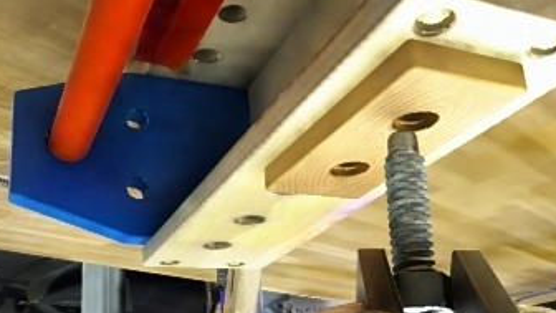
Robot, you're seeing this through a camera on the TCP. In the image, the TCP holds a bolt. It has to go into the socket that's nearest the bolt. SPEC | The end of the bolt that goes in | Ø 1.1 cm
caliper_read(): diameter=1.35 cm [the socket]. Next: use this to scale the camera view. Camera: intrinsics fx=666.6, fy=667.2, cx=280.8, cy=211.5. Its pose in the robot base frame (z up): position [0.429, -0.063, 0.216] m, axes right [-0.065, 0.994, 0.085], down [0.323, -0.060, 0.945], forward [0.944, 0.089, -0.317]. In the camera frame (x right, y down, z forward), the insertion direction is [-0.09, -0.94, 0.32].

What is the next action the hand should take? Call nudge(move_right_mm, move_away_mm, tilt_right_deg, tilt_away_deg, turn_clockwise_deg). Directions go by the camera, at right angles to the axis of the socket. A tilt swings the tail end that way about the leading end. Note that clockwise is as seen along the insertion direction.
nudge(4.4, 5.7, 3, 3, 0)

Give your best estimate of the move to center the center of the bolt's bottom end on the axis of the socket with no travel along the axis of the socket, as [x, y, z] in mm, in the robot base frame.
[4.0, 5.9, 0.0]

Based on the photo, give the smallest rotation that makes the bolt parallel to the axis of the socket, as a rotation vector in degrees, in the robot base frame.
[-4, 2, 0]

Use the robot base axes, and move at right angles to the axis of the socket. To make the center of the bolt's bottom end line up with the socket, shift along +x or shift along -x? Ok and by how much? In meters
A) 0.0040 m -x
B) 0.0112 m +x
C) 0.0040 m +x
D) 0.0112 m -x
C

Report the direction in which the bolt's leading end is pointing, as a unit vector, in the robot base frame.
[0.04, 0.07, -1.00]

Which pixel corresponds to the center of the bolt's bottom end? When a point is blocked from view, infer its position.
[402, 136]

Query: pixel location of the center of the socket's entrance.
[415, 122]

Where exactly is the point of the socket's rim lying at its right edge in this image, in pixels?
[439, 118]

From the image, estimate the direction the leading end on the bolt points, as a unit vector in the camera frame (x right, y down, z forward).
[-0.02, -0.93, 0.36]

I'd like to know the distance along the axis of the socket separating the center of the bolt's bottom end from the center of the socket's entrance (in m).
0.0059 m

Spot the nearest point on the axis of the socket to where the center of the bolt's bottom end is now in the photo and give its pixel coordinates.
[419, 141]

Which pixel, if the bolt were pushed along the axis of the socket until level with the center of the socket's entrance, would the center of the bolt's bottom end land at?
[399, 117]
